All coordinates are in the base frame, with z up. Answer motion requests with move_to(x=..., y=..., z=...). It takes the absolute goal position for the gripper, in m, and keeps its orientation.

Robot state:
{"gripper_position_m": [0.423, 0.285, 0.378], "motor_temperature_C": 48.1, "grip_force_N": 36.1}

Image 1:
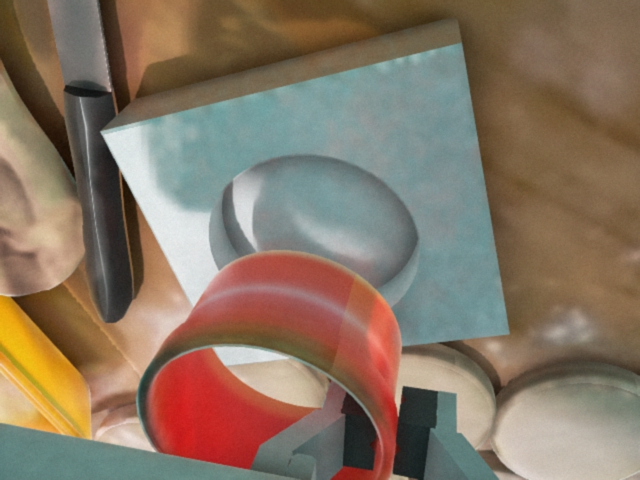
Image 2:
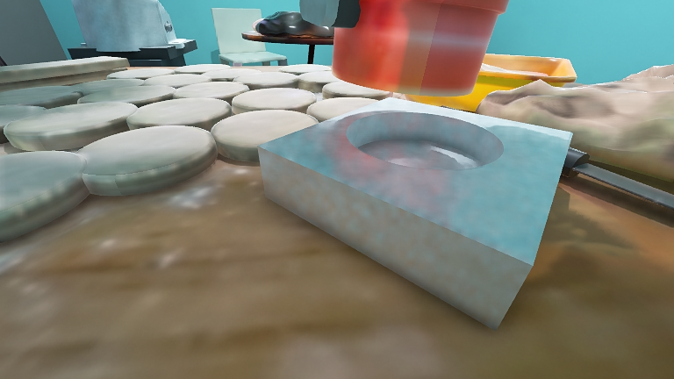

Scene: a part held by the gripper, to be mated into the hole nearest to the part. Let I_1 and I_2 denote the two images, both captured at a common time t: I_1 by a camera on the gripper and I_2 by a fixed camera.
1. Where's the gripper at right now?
[0.423, 0.285, 0.378]
